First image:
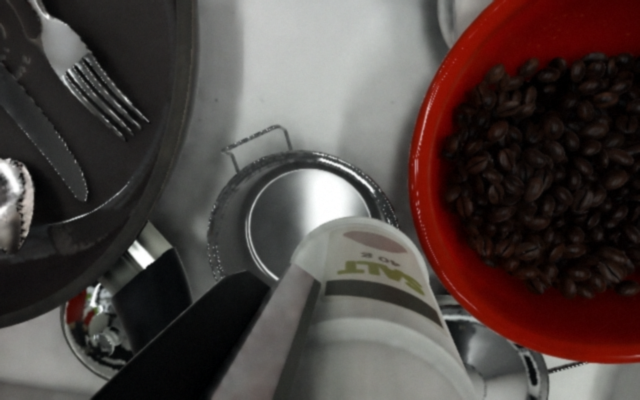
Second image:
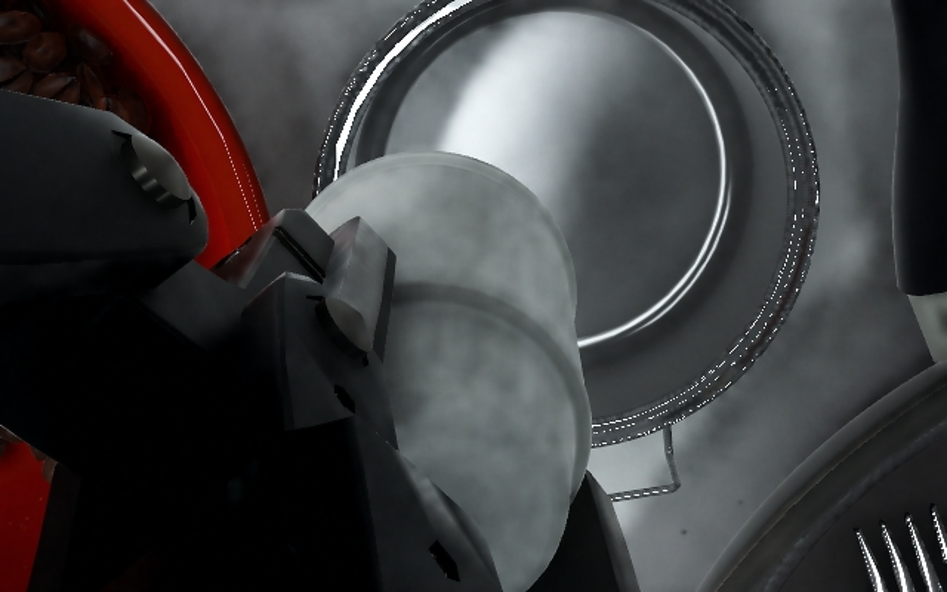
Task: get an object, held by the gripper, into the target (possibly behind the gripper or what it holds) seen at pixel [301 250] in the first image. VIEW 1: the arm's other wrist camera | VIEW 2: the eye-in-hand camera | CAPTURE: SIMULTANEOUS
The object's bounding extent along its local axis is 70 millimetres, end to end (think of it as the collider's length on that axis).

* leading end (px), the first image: [355, 283]
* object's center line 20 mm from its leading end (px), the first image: [357, 317]
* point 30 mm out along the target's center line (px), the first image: [289, 276]
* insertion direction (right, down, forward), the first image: [0.09, -0.18, 0.98]
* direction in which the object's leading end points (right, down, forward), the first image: [0.11, -0.17, 0.98]
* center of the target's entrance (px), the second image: [567, 220]
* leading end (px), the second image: [427, 296]
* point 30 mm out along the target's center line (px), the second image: [584, 263]
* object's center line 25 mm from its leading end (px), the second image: [426, 355]
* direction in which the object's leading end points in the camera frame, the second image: [-0.04, -0.32, 0.95]
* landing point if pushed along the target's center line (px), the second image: [431, 222]
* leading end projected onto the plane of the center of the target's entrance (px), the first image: [352, 239]

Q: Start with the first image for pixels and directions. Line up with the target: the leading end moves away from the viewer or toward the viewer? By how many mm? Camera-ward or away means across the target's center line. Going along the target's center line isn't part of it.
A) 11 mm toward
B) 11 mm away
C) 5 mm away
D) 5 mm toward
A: B

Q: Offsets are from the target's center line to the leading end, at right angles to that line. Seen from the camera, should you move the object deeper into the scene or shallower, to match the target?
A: Deeper

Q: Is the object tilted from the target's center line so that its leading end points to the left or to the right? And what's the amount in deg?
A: 1.0° right

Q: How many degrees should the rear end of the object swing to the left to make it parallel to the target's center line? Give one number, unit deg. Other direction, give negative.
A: -1.0

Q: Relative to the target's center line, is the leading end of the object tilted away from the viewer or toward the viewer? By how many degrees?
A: 0.2° away
